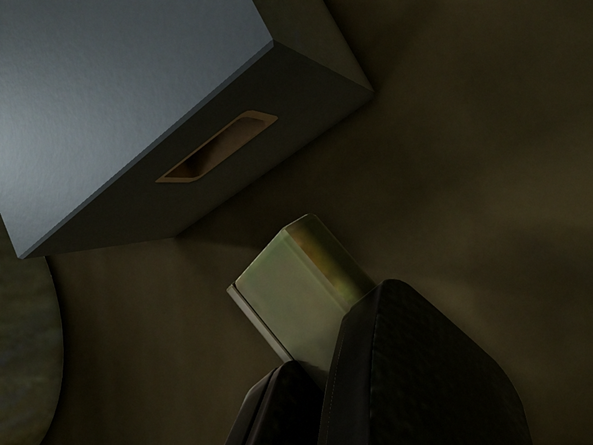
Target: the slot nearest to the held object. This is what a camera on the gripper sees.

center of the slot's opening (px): (217, 149)
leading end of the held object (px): (267, 250)
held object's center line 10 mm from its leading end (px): (316, 309)
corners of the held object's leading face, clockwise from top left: (281, 226), (313, 208), (256, 269), (224, 290)
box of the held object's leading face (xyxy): [224, 208, 313, 290]
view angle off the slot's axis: 69°
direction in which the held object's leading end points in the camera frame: [-0.64, -0.75, 0.15]
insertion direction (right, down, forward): [-0.45, -0.88, 0.16]
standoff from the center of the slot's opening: 17 mm
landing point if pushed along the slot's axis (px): (213, 140)
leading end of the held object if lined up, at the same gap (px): (268, 254)

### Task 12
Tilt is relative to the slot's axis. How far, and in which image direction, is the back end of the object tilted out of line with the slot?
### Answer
14° to the right

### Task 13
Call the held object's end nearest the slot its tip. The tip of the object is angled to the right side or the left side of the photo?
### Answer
It is angled to the left side.

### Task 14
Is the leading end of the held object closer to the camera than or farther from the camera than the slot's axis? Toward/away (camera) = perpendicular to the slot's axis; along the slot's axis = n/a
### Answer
closer

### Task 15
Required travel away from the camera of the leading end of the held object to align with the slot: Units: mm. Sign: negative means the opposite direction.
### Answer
+4

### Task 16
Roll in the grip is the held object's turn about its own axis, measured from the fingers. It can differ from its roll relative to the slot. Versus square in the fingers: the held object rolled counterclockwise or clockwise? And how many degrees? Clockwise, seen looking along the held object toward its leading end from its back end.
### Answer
10° counterclockwise

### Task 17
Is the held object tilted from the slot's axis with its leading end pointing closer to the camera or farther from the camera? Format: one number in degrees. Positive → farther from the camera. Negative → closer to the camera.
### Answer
+1

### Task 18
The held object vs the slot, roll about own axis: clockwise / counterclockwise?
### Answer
counterclockwise
